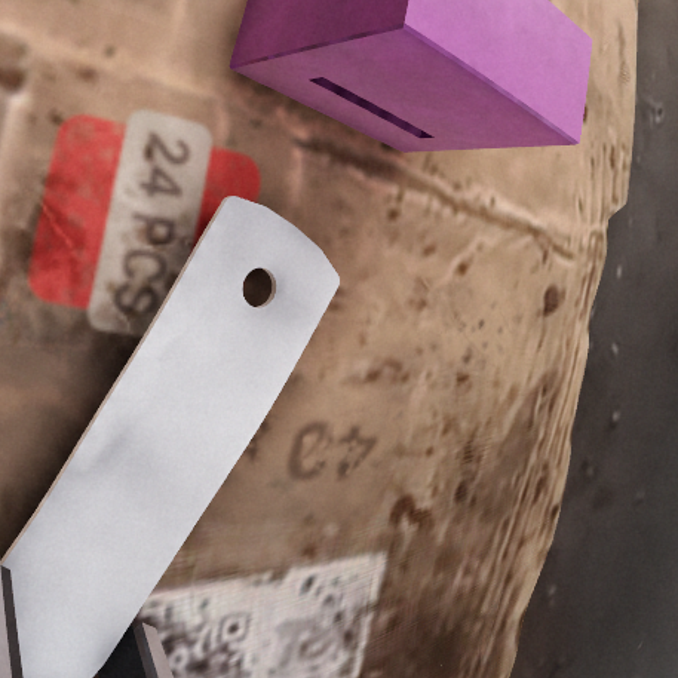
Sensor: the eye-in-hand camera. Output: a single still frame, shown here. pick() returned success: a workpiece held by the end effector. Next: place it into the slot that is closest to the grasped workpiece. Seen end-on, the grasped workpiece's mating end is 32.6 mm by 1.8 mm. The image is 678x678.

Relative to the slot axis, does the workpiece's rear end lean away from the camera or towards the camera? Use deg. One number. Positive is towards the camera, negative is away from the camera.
+11

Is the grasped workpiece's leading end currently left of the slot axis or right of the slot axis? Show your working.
Leading end at (294, 227), slot at (375, 109)
Gap along the axis ≈ 30.5 mm
Pushed straight in, it lands at (329, 92)
Its miss has a component of 48.6 px left
Scale that way ≈ 4.54 px/mm
Offset = 48.6 / 4.54 = 10.7 mm
Final answer: Left

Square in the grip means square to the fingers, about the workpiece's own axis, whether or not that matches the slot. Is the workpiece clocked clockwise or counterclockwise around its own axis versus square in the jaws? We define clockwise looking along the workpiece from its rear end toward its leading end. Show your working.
Across its leading end, its midline runs from (256, 196) to (331, 257)
Square in the fingers, that would run from (259, 196) to (327, 256)
So it's rolled about 7° counterclockwise
Final answer: Counterclockwise

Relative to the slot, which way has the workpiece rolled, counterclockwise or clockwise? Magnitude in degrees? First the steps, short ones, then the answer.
Across its leading end, its midline runs from (256, 196) to (331, 257)
Matched to the slot, that would run from (258, 196) to (327, 256)
So it's rolled about 6° counterclockwise
Final answer: 6° counterclockwise

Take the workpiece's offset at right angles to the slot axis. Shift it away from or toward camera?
Away

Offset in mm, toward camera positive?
4.2 mm

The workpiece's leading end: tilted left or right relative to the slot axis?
Right

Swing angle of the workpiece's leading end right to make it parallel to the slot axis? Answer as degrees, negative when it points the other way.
-14
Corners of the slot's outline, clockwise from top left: (307, 79), (322, 76), (435, 137), (419, 138)
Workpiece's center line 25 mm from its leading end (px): (234, 330)
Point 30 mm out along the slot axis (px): (343, 240)
